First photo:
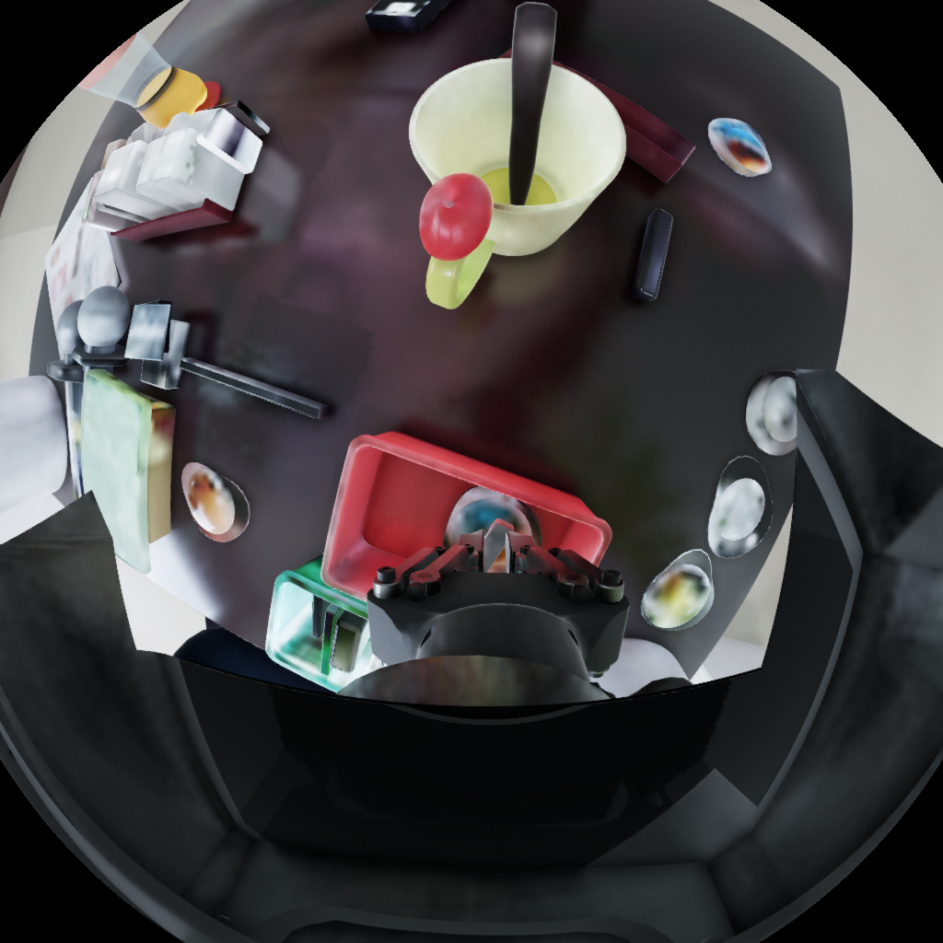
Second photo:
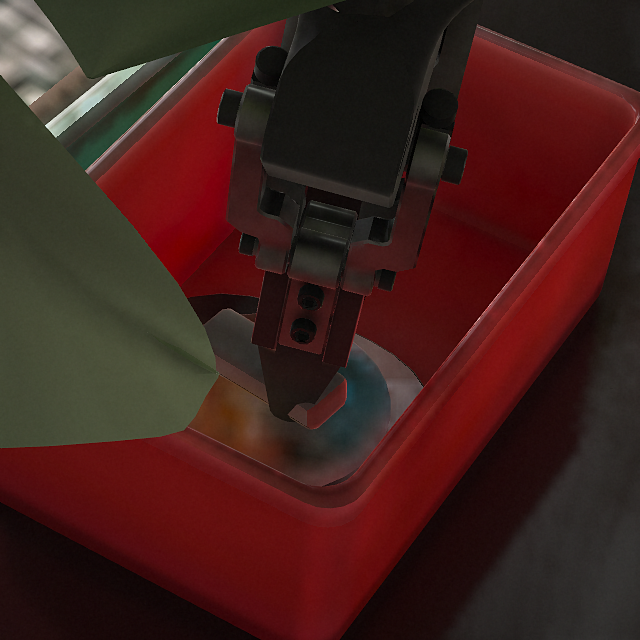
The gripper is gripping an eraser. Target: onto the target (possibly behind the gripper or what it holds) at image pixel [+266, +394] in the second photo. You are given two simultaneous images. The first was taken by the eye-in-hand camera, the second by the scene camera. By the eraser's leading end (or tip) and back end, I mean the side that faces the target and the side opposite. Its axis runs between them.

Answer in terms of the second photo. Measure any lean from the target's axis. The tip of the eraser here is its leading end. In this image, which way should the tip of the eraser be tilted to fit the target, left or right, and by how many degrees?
Left, 3 degrees

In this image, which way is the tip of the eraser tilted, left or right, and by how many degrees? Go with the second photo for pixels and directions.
Right, 3 degrees
